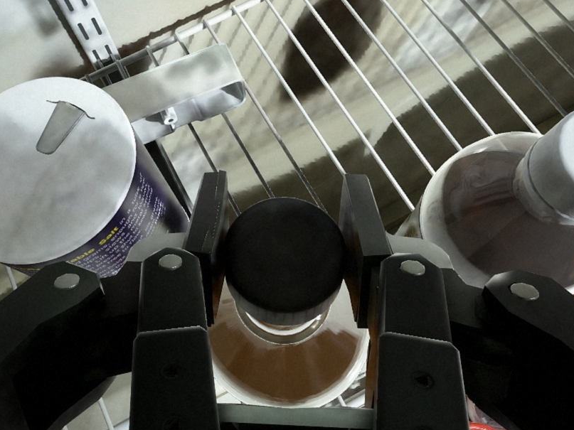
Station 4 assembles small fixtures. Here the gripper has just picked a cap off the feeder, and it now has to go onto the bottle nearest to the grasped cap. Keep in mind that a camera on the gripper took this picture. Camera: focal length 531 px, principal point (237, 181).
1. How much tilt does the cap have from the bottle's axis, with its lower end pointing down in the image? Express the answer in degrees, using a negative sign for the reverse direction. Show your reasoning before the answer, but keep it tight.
Lower end at (283, 267)
10 mm back along its center line: (284, 252)
If it were straight, that would be at (283, 258)
The difference has a component of 5.7 px up in the image
At about 4.09 px/mm, that's 5.7 / 4.09 = 1.4 mm
Its top leans asin(1.4 / 10) = 8° that way, so its lower end points down in the image
So: 8
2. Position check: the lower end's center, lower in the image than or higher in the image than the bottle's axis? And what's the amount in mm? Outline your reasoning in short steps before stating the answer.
Lower end at (283, 267), bottle at (282, 285)
Gap along the axis ≈ 13.6 mm
Pushed straight on, it lands at (283, 278)
Its miss has a component of 7.6 px up in the image
Scale that way ≈ 3.57 px/mm
Offset = 7.6 / 3.57 = 2.1 mm
So: Higher, 2.1 mm
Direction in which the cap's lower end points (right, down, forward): [0.05, 0.50, 0.87]
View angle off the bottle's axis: 11 degrees
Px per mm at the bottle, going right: 3.6
